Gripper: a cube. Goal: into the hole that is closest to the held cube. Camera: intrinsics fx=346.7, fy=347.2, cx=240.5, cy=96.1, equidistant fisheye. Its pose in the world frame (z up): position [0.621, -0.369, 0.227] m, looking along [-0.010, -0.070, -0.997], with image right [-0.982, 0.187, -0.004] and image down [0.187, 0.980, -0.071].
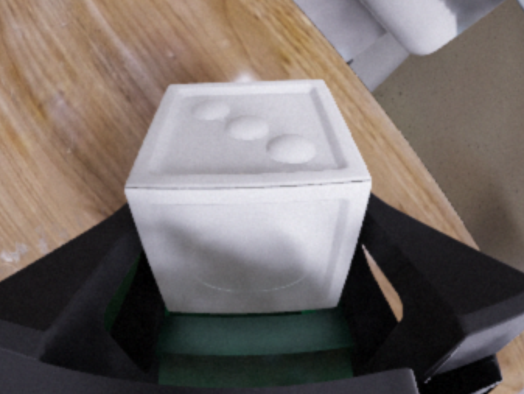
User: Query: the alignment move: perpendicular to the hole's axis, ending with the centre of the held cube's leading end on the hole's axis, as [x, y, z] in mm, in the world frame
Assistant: [7.5, -1.3, -0.4]
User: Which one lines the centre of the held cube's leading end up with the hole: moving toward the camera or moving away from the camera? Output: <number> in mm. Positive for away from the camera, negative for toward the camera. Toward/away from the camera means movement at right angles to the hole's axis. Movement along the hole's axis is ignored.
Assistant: 0.7
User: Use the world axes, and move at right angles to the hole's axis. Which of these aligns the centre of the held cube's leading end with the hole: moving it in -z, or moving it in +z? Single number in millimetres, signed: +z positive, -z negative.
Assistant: -0.4
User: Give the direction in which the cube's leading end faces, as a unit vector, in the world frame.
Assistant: [0.12, 0.85, -0.51]
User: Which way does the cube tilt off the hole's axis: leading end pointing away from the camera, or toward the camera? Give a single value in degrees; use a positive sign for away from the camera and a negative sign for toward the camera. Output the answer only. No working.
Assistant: 8
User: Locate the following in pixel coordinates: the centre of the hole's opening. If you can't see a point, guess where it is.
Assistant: (230, 257)
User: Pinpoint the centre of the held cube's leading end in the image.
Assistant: (251, 249)
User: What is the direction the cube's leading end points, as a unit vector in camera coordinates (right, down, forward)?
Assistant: [0.04, 0.90, 0.44]
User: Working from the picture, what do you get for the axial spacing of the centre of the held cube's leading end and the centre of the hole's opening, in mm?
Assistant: 3.8
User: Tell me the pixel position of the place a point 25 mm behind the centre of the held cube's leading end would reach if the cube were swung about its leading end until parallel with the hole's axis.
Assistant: (249, 193)
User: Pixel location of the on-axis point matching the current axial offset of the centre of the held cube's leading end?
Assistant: (229, 249)
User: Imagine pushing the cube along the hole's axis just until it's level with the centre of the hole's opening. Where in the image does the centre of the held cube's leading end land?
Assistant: (251, 257)
